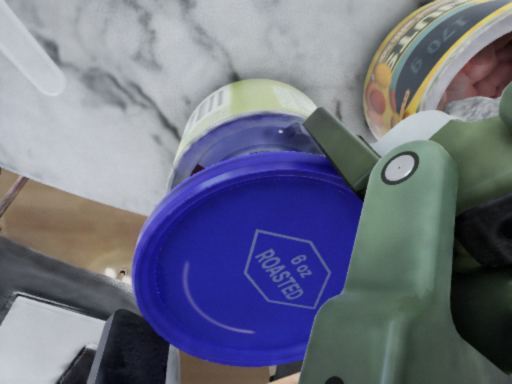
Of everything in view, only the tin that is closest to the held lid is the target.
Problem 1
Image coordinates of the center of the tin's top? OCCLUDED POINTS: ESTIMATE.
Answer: [265, 208]

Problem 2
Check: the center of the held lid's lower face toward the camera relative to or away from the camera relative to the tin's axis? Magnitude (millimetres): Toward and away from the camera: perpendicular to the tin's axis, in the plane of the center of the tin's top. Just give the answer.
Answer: 0.9 mm toward

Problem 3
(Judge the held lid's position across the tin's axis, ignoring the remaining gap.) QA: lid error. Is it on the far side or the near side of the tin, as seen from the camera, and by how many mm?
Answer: Near side, 0.9 mm

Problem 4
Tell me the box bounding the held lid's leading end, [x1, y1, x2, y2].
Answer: [134, 150, 398, 349]

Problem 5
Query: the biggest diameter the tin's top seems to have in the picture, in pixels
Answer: 201

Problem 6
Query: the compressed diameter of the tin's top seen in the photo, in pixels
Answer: 169

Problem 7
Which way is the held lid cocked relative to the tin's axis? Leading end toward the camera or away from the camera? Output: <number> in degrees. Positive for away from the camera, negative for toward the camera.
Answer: -1.9

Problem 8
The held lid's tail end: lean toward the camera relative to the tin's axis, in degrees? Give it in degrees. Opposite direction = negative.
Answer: -1.9

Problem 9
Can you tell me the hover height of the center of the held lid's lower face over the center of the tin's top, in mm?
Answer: 38.0

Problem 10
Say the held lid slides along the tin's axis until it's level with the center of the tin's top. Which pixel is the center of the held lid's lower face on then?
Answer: [259, 207]

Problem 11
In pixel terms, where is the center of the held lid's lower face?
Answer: [270, 269]

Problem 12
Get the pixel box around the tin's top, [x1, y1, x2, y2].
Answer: [163, 110, 363, 282]

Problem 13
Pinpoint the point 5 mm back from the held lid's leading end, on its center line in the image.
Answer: [272, 280]

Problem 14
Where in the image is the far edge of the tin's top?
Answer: [279, 279]

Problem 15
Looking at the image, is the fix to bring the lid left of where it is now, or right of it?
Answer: The fix is to bring it right.

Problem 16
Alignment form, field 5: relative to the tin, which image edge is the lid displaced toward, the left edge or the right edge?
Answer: Left edge

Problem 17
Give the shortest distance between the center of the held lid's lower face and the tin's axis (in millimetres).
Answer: 2.9
